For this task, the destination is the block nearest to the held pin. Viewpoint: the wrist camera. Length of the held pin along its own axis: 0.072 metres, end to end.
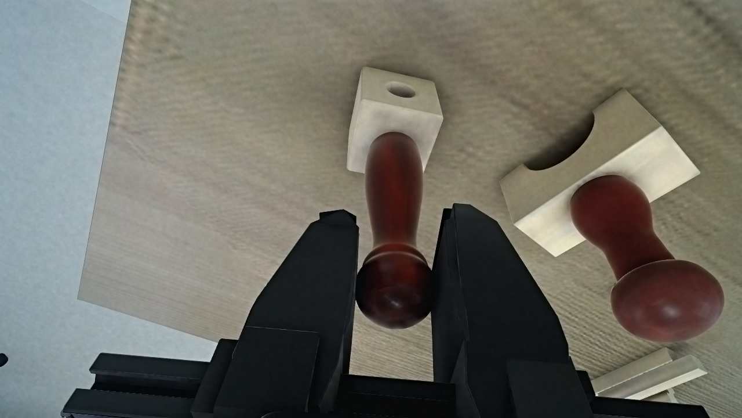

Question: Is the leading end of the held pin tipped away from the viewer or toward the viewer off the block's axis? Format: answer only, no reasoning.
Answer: away
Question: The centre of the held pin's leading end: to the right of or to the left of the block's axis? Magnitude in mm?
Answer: 0 mm
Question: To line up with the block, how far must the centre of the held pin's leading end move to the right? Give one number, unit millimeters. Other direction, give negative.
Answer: 0
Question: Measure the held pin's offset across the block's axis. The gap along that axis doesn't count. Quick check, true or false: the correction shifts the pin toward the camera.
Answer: True
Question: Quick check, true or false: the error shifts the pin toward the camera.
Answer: False
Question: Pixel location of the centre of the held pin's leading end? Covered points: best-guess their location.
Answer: (393, 153)
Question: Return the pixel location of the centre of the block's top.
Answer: (392, 146)
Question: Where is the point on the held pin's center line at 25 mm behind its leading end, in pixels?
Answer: (394, 193)
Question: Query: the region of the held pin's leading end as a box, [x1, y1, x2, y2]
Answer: [368, 130, 418, 175]
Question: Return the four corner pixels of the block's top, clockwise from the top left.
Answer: (361, 100), (444, 118), (419, 185), (345, 171)
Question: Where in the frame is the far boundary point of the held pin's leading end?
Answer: (393, 175)
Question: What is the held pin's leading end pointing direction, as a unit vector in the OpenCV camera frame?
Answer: [0.04, -0.60, 0.80]
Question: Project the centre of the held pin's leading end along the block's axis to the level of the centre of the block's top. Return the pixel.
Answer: (393, 151)
